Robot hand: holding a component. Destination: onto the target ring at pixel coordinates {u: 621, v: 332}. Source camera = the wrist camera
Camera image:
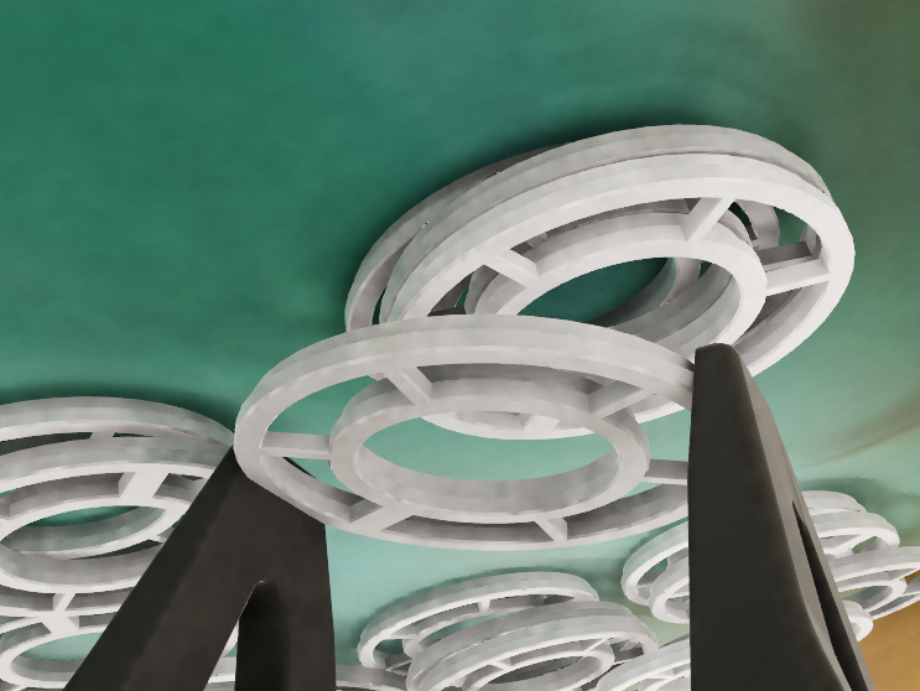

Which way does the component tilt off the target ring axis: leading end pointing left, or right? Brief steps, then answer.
Leading end at [487, 429]
10 mm back along its center line: [487, 520]
If it were straight, that would be at [509, 517]
The difference has a component of 22.1 px left
At about 9.82 px/mm, that's 22.1 / 9.82 = 2.3 mm
Its back end leans asin(2.3 / 10) = 13° that way, so its leading end points right
Answer: right
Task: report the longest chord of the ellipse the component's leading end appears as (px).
482
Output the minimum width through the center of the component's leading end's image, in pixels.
204
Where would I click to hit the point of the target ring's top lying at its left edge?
[390, 397]
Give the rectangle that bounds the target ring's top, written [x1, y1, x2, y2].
[386, 182, 854, 444]
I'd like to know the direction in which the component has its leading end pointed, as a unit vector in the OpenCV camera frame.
[0.03, -0.84, 0.54]
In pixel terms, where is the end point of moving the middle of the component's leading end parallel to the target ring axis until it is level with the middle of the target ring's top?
[472, 366]
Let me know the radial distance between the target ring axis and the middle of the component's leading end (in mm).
16.8
